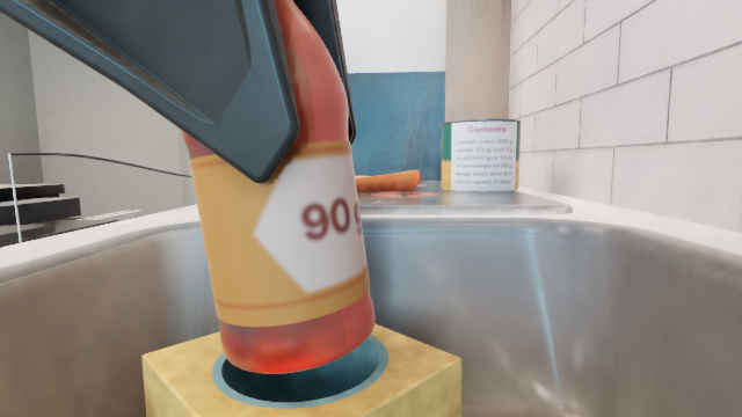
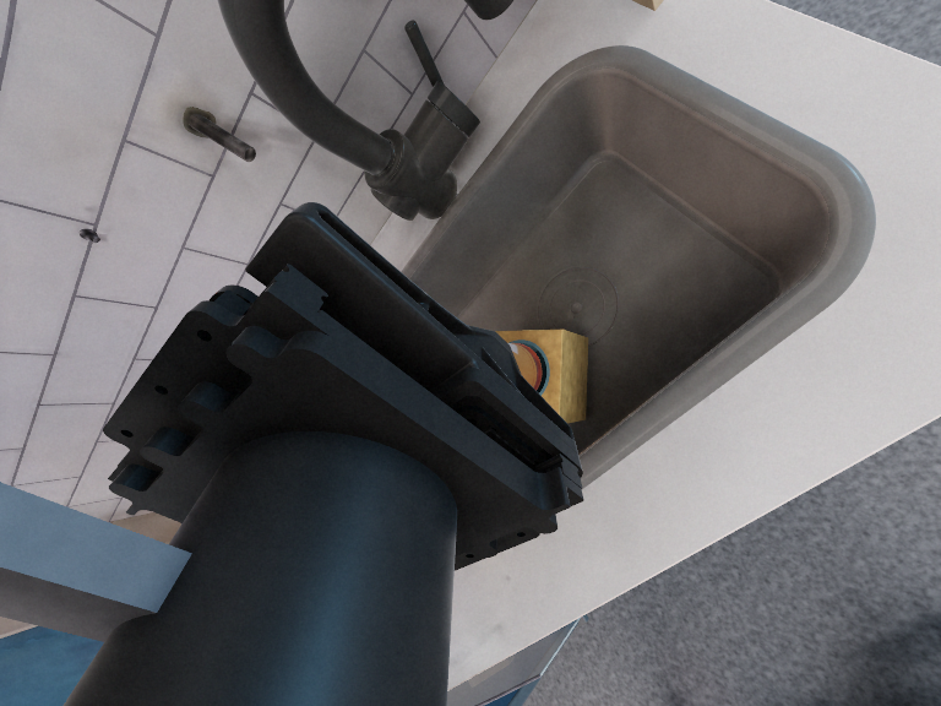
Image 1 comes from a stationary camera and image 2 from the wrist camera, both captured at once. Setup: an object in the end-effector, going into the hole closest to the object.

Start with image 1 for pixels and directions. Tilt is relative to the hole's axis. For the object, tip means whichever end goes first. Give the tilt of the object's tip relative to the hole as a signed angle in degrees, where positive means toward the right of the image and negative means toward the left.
+7°

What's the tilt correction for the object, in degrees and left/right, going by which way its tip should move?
7° left

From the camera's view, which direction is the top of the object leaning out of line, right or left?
Left
